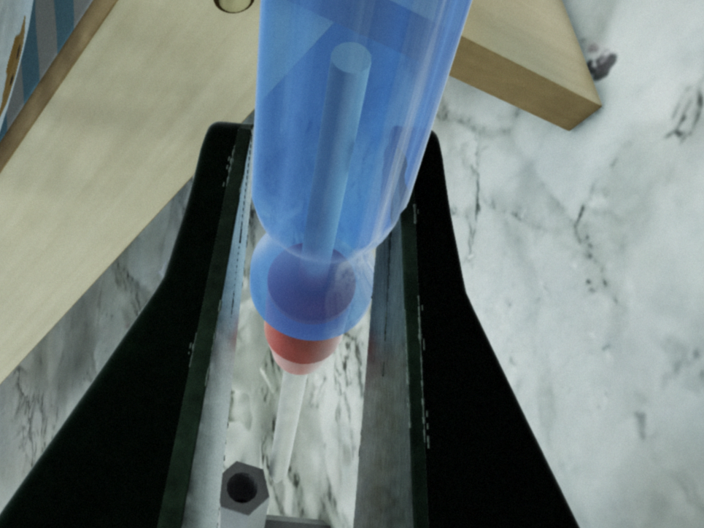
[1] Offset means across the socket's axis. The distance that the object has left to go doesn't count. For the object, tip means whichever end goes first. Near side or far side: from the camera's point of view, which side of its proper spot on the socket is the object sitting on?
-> Far side
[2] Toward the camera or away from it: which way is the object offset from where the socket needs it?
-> Away
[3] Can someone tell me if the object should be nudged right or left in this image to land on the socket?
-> It should be nudged left.
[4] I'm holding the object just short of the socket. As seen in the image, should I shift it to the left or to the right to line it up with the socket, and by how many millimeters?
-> To the left, 8.7 mm
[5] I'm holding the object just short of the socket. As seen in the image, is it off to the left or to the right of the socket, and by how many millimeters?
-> To the right, 8.7 mm
